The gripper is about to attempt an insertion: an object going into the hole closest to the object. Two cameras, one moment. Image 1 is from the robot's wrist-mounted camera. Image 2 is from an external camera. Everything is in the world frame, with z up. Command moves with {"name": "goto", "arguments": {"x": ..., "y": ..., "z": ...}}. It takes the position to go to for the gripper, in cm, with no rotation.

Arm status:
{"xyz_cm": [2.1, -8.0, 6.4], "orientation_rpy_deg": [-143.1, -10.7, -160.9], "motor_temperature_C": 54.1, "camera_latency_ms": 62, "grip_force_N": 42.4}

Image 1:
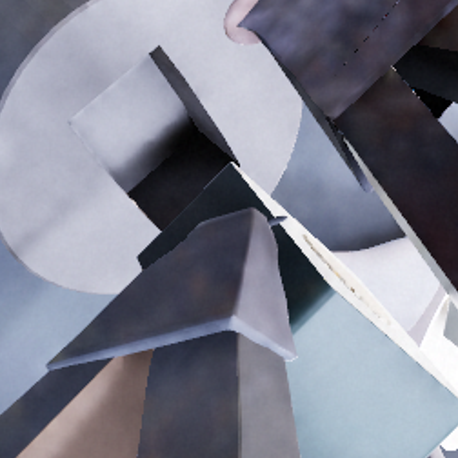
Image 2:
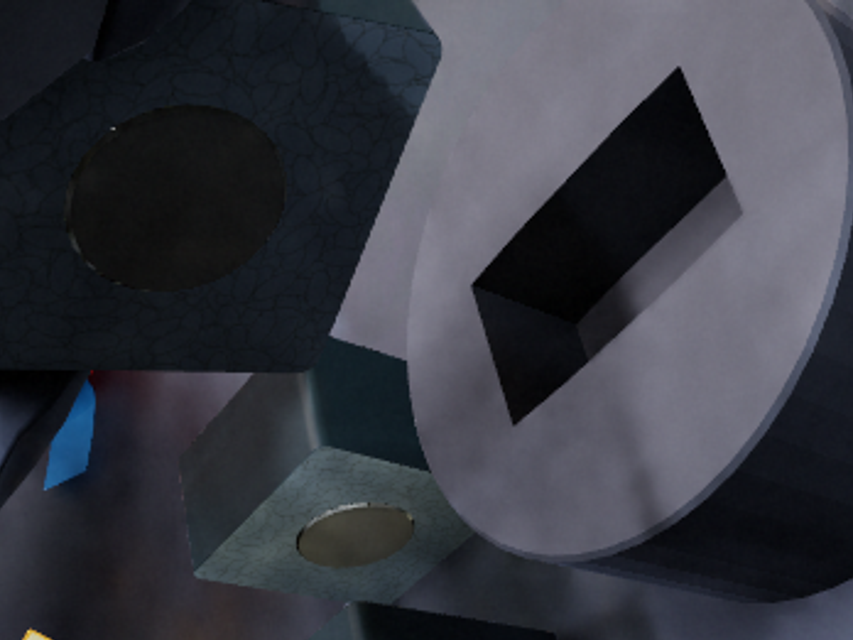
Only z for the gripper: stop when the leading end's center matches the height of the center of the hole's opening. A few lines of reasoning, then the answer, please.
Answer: Now at [2.1, -8.0, 6.4]
Move by [0.0, 0.0, -3.7]
x: 2.1 + 0.0 = 2.1
y: -8.0 + 0.0 = -8.0
z: 6.4 - 3.7 = 2.7
=> {"name": "goto", "arguments": {"x": 2.1, "y": -8.0, "z": 2.7}}
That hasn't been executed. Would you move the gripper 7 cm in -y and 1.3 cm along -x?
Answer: {"name": "goto", "arguments": {"x": 0.8, "y": -15.0, "z": 6.4}}
